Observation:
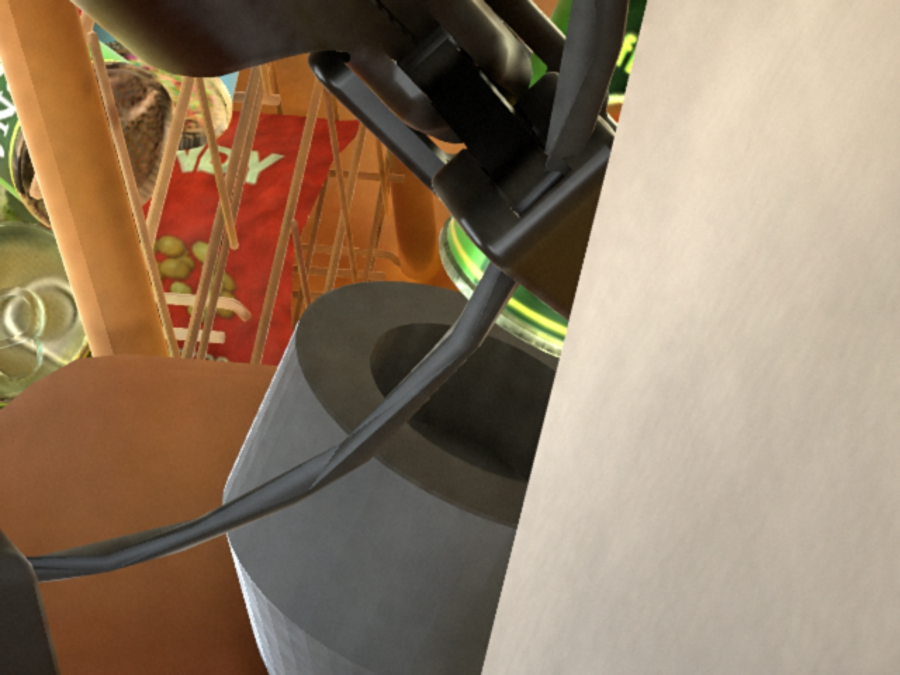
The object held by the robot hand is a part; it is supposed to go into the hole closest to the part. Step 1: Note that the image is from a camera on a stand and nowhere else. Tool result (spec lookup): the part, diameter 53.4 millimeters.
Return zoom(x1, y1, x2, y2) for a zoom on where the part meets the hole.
zoom(200, 80, 660, 540)
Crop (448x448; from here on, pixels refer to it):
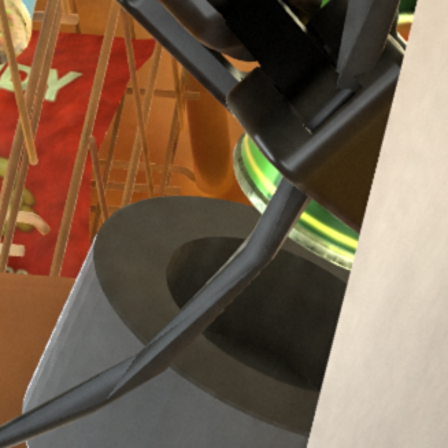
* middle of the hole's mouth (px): (283, 313)
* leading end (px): (348, 205)
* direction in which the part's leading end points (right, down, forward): [-0.39, 0.78, 0.48]
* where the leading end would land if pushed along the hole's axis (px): (293, 313)
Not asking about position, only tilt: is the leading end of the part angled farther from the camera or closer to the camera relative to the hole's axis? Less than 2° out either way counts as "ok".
ok
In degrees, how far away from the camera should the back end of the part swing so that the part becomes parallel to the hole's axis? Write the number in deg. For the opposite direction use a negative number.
1
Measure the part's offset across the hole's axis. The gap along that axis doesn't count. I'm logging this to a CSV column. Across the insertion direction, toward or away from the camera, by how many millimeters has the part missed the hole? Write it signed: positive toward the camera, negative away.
-2
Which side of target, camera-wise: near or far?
Far.
